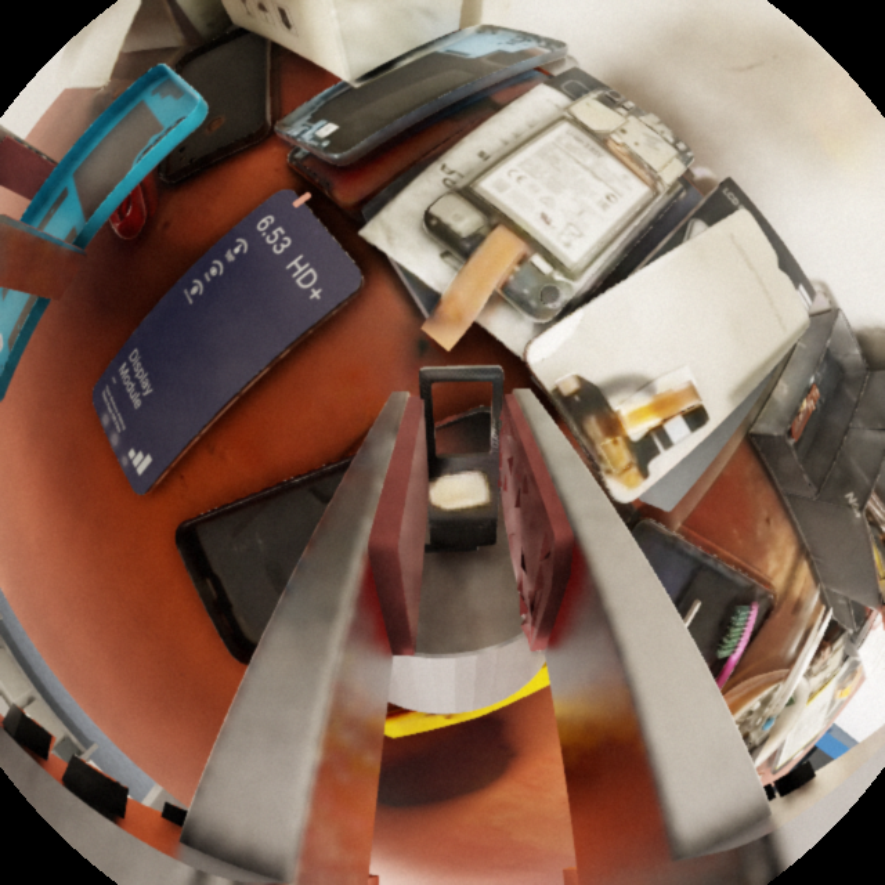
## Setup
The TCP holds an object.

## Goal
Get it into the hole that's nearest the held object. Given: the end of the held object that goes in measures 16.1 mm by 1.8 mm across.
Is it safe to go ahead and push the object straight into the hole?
No. Swing the object's rear end 4° further from the camera, pivoting on its leading end. Shift the object 5.2 mm to the left and 0.8 mm further from the camera. Then guide it straight in.

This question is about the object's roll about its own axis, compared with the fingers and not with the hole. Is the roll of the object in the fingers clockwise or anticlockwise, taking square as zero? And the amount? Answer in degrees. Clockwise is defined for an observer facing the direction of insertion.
anticlockwise, 1°

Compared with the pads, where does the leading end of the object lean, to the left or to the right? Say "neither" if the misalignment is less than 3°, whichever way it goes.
neither

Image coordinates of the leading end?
(463, 546)

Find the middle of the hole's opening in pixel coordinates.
(442, 547)

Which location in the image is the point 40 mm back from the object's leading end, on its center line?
(459, 390)

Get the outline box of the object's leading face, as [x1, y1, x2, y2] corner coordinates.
[430, 542, 496, 549]

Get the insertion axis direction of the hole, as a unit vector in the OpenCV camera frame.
[0.03, 0.91, 0.42]

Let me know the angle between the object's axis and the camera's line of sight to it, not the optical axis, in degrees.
46°

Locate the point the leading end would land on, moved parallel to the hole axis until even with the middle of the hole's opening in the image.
(463, 549)
